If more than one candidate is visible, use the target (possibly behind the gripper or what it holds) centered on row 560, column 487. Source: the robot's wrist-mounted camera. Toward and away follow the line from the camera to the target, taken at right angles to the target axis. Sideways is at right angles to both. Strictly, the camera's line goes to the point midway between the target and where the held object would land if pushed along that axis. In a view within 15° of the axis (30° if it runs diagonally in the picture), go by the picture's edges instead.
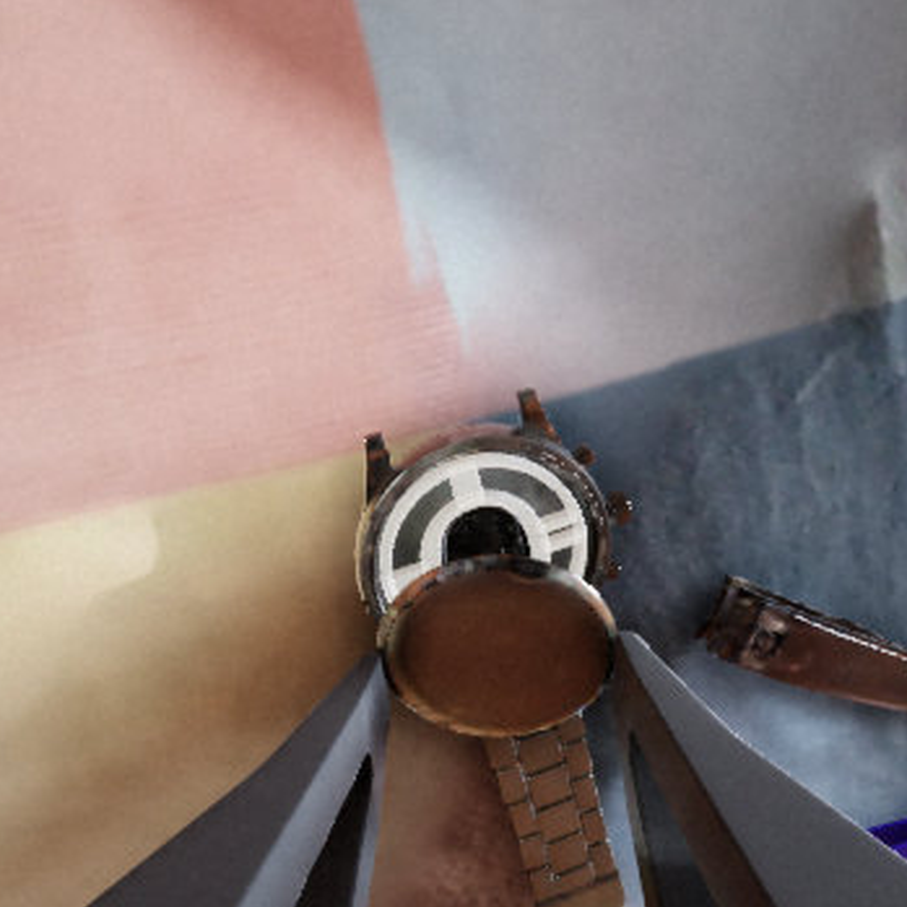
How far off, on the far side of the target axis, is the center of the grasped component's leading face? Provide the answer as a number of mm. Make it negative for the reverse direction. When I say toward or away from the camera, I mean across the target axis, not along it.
11.8
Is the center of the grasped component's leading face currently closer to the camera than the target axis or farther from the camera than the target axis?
Farther
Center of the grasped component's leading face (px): (497, 647)
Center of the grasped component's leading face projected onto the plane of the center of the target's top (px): (489, 626)
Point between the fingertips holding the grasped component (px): (499, 670)
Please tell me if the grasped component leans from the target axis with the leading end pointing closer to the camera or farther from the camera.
Closer
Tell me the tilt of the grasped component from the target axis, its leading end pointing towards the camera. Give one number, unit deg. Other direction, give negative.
7.8
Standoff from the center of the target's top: 6.4 mm
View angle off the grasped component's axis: 45.5 deg
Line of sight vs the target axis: 28.4 deg
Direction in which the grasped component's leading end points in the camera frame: [0.00, -0.43, 0.90]
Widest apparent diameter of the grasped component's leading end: 238 px
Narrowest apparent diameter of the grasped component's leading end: 177 px
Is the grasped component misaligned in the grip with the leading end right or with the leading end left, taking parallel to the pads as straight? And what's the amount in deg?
Unclear from this view: somewhere between 25.0 deg left and 15.0 deg right. A closer look or another angle would help.
